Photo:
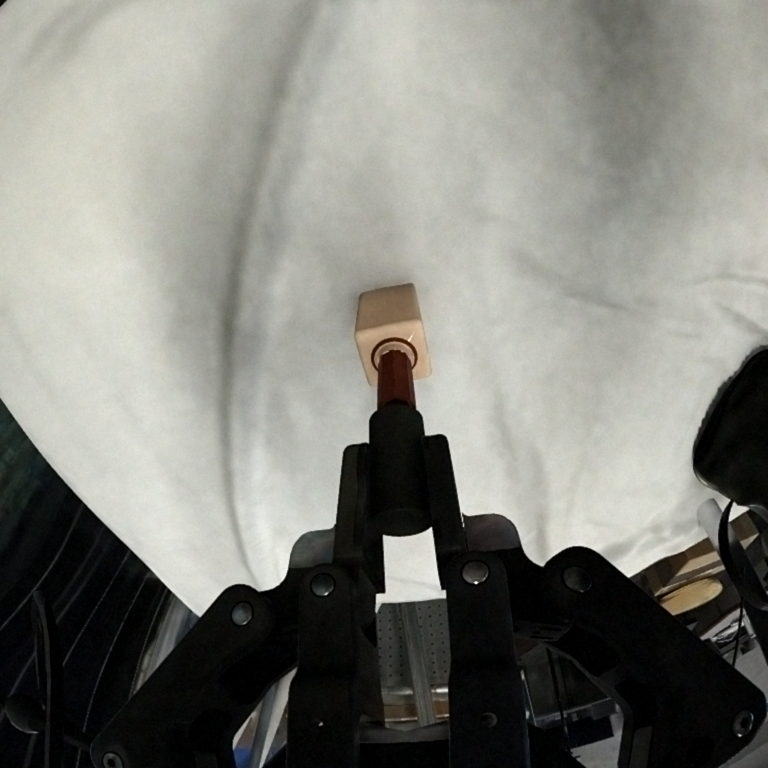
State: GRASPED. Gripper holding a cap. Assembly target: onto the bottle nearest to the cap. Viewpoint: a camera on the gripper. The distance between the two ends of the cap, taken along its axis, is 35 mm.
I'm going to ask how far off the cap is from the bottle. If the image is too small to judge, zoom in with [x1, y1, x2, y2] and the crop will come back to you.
[290, 370, 480, 560]
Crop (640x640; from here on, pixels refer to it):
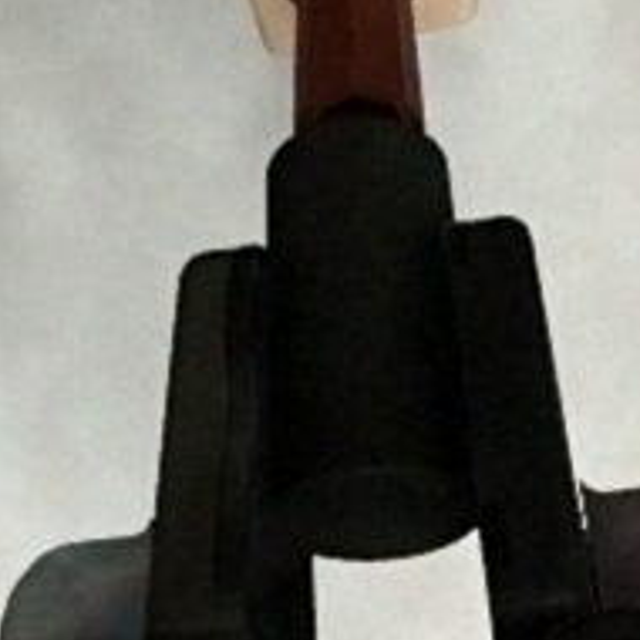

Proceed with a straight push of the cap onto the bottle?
Not yet. Swing the cap's rear end 9 degrees toward the camera, pivoting on its leading end. Then guide it straight on.

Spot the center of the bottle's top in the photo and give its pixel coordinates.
[359, 136]

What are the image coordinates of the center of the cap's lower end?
[357, 175]

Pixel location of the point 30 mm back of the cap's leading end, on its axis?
[375, 468]

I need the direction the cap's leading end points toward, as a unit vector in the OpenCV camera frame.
[-0.03, -0.69, 0.72]

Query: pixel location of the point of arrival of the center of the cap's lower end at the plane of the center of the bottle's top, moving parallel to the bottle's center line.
[355, 131]

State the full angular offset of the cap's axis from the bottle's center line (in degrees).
9 degrees

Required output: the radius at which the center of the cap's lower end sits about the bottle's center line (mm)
1 mm
